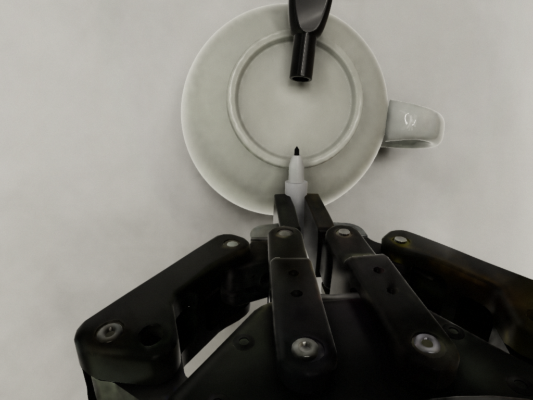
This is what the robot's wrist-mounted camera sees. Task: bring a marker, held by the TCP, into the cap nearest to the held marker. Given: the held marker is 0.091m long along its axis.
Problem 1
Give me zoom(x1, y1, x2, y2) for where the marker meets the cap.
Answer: zoom(210, 50, 410, 250)
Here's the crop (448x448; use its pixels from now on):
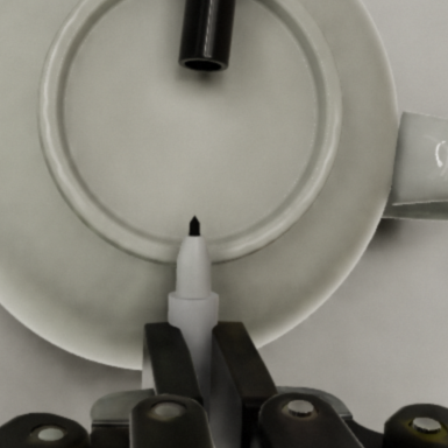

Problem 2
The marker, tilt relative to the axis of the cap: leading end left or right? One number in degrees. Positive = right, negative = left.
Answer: -6

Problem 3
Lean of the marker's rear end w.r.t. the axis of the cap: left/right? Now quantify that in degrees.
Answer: 6° right

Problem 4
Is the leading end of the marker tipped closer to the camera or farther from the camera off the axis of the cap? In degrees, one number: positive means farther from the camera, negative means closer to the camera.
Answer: -12

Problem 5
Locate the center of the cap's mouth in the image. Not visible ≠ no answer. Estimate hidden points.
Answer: (203, 65)

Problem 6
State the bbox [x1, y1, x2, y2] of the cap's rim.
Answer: [184, 59, 221, 70]

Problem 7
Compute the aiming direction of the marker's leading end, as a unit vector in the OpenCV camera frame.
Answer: [0.00, -0.97, -0.26]

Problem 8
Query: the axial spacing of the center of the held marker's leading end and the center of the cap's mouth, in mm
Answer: 29.7
